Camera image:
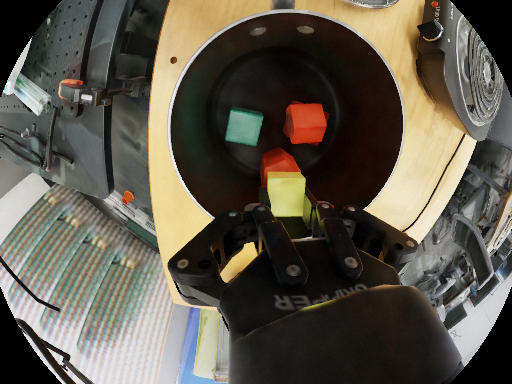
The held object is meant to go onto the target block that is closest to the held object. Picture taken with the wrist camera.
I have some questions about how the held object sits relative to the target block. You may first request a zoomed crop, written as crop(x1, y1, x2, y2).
crop(240, 130, 340, 230)
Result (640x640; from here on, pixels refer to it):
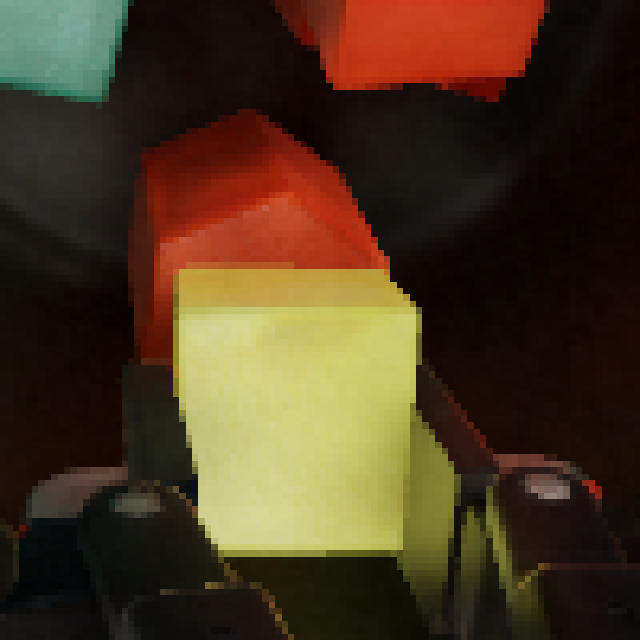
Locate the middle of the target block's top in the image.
[264, 317]
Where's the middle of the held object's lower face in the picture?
[278, 375]
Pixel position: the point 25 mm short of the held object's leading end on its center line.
[293, 429]
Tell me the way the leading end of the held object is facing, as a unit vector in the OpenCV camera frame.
[0.06, -0.29, 0.96]
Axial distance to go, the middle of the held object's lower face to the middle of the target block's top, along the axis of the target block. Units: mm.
13.1 mm
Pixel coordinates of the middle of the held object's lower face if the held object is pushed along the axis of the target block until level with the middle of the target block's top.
[265, 332]
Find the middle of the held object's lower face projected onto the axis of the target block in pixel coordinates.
[278, 359]
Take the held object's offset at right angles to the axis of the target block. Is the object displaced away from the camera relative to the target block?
Yes
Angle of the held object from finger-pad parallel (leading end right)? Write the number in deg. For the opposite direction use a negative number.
5
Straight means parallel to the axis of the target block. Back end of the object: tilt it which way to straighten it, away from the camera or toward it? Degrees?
Away from the camera, 16°
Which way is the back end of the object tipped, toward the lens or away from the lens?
Toward the lens
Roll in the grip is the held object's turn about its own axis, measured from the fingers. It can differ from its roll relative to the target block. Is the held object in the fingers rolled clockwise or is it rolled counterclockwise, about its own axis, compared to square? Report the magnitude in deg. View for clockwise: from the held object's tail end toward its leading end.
counterclockwise, 1°
